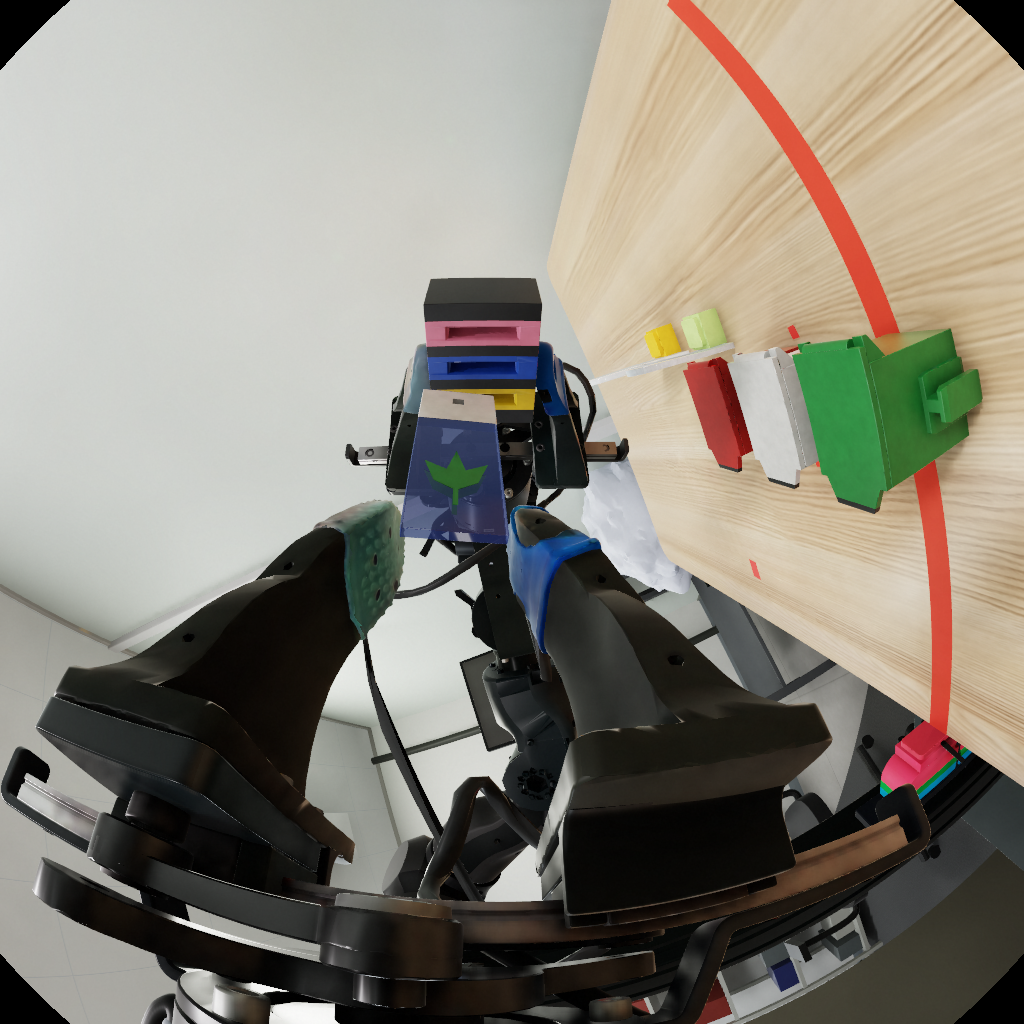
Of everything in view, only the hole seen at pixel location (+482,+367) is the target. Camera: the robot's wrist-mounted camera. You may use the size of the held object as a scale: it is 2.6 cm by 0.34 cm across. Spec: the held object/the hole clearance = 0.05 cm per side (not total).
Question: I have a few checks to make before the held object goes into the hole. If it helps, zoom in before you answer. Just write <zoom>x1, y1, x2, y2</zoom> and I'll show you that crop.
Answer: <zoom>330, 320, 640, 630</zoom>
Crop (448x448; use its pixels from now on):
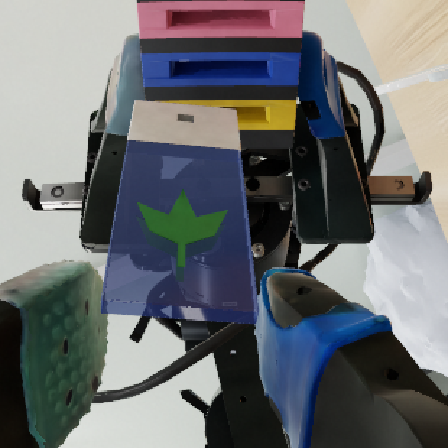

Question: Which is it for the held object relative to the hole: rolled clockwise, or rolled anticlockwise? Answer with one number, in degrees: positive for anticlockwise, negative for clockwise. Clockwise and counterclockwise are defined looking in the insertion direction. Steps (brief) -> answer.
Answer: Across its leading end, its midline runs from (134, 105) to (235, 114)
Matched to the hole, that would run from (134, 111) to (236, 108)
So it's rolled about 8° clockwise
=> -8

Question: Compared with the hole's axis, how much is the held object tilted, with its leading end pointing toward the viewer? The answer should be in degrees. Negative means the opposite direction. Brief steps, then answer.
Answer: If it were straight, the held object would be seen about 36° from end-on
It's seen about 25° from end-on
Its back end leans 36 - 25 = 11° toward the viewer, so its leading end points away from the viewer
=> -11

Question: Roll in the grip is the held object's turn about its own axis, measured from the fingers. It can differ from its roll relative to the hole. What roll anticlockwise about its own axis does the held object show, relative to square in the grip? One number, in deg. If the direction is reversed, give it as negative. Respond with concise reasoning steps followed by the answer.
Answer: Across its leading end, its midline runs from (134, 105) to (235, 114)
Square in the fingers, that would run from (134, 111) to (236, 108)
So it's rolled about 8° clockwise
=> -8

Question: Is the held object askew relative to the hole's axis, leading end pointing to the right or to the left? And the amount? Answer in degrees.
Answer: Left, 1 degree
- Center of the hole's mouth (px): (221, 68)
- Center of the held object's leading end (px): (185, 109)
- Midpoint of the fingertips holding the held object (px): (185, 268)
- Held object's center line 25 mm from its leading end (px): (183, 157)
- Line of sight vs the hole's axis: 32 degrees
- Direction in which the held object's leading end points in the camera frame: [-0.08, -0.64, 0.77]
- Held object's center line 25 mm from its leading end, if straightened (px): (180, 173)
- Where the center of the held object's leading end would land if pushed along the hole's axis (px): (188, 67)
